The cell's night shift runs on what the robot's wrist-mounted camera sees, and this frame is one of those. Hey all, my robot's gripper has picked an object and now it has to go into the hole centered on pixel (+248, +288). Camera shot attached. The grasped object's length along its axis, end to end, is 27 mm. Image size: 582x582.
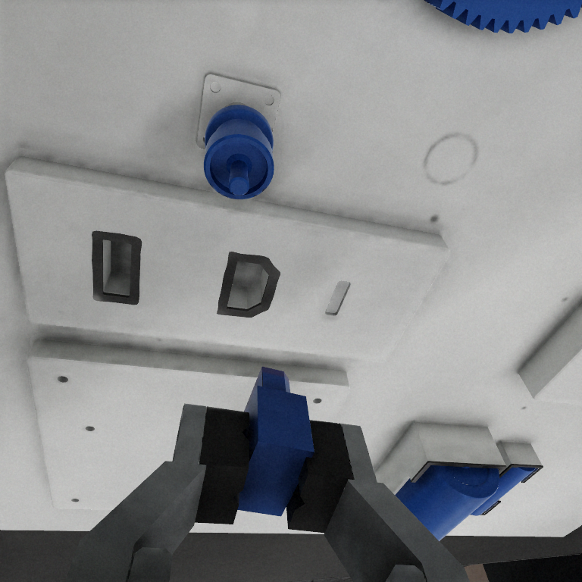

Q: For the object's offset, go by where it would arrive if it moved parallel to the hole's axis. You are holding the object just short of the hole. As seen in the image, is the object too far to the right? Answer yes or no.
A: Yes
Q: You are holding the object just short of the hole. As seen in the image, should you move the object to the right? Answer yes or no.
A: No
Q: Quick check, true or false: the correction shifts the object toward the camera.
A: True
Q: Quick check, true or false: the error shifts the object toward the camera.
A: False
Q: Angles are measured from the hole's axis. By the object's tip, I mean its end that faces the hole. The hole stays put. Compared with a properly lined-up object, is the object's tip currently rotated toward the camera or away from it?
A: The tip is rotated 12° away from the camera.
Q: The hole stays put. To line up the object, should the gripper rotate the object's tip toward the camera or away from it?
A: Rotate the tip 12° toward the camera.
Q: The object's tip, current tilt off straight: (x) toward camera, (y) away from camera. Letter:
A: y
